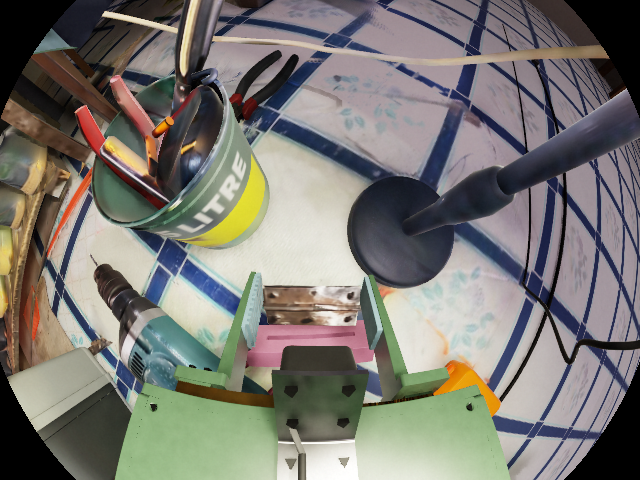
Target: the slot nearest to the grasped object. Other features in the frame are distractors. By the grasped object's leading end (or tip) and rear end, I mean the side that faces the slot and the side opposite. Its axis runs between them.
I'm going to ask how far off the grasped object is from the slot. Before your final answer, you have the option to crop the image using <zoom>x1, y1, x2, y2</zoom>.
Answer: <zoom>220, 260, 380, 420</zoom>
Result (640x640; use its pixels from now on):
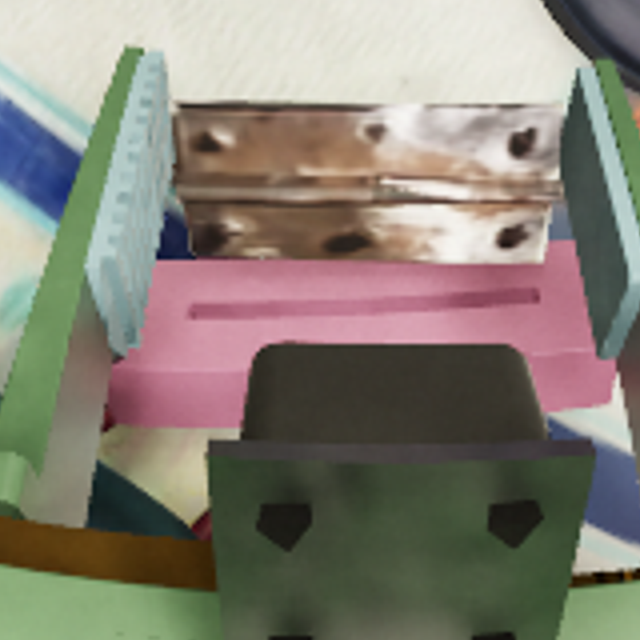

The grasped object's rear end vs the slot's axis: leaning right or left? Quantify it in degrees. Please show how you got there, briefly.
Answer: Leading end at [368, 260]
30 mm back along its center line: [376, 146]
If it were straight, that would be at [358, 144]
The difference has a component of 17.4 px right
At about 5.55 px/mm, that's 17.4 / 5.55 = 3.1 mm
Its rear end leans asin(3.1 / 30) = 6° that way, so its leading end points left
=> right, 6°

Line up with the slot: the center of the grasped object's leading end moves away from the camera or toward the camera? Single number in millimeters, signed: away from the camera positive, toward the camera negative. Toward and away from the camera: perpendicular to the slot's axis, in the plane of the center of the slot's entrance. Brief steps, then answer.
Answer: Leading end at [368, 260], slot at [361, 306]
Gap along the axis ≈ 14.8 mm
Pushed straight in, it lands at [373, 309]
Its miss has a component of 4.1 px toward the camera
Scale that way ≈ 3.44 px/mm
Offset = 4.1 / 3.44 = 1.2 mm
=> 1.2
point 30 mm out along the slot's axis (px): [350, 201]
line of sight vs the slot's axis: 42°
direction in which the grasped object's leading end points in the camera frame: [-0.06, 0.90, 0.43]
